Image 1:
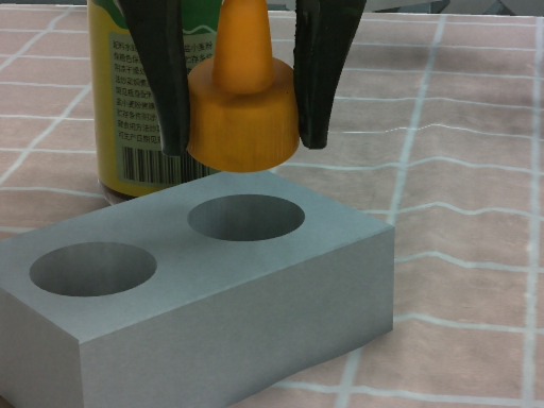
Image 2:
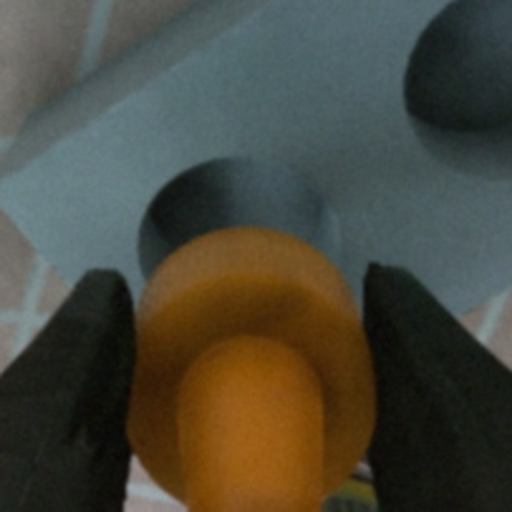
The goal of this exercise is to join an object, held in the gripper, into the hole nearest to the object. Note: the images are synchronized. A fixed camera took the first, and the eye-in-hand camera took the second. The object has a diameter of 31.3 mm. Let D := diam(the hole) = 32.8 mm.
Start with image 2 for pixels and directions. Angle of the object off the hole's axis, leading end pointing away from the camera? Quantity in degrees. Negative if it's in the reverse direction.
13.5
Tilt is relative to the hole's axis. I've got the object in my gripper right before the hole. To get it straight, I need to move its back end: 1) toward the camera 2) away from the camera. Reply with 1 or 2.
2
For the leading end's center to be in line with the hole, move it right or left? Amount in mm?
Left, 1 mm
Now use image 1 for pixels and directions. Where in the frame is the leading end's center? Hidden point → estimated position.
[242, 140]
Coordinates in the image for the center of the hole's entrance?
[246, 216]
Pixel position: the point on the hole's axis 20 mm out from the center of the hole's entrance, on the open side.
[244, 149]
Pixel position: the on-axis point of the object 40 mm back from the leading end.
[242, 10]
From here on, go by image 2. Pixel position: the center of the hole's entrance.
[238, 249]
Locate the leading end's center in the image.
[246, 337]
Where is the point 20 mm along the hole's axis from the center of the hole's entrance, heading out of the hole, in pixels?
[242, 323]
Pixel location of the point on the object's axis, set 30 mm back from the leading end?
[254, 455]
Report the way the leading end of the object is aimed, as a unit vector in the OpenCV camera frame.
[0.00, -0.08, 1.00]
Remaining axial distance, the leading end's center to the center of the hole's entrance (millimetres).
22 mm
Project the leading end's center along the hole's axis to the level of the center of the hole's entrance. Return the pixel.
[242, 252]
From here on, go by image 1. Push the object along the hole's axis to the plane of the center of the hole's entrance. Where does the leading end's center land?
[243, 216]
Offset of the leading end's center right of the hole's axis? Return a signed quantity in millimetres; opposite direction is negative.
-1
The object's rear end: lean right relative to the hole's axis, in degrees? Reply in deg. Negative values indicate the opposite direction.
1.2
